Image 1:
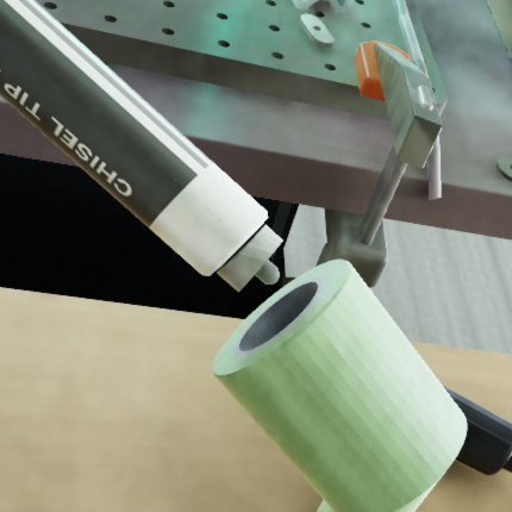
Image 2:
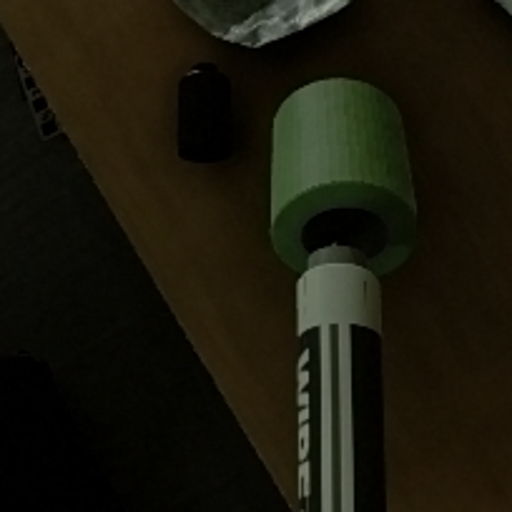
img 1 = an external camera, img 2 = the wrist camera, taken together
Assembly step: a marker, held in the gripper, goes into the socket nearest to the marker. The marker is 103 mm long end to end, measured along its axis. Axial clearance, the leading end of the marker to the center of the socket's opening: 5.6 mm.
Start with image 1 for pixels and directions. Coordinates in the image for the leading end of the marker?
(277, 281)

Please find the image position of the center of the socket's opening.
(278, 315)

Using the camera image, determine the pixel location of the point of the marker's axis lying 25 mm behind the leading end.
(178, 191)

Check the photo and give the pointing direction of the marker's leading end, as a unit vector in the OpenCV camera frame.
[0.74, 0.65, 0.17]

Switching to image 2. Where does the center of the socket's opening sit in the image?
(345, 236)

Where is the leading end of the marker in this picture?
(337, 243)

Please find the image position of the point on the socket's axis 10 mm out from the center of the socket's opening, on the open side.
(347, 268)

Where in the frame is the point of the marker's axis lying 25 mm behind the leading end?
(339, 345)

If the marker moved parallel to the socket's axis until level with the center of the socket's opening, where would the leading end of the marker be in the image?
(336, 226)

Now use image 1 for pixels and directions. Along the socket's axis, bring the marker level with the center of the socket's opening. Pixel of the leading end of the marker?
(294, 303)

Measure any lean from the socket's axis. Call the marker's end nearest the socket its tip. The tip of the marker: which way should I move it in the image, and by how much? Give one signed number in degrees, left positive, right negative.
9°

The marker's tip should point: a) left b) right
a

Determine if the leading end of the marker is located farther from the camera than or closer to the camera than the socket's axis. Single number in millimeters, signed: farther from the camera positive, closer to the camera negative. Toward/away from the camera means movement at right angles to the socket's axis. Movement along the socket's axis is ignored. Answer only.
-1

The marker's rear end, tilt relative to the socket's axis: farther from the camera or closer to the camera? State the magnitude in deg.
9 deg farther

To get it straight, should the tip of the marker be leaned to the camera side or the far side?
Lean it 9° to the far side.

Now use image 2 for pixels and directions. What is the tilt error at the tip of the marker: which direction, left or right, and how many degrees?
Right, 2°

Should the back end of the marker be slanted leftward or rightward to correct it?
It should be slanted rightward.
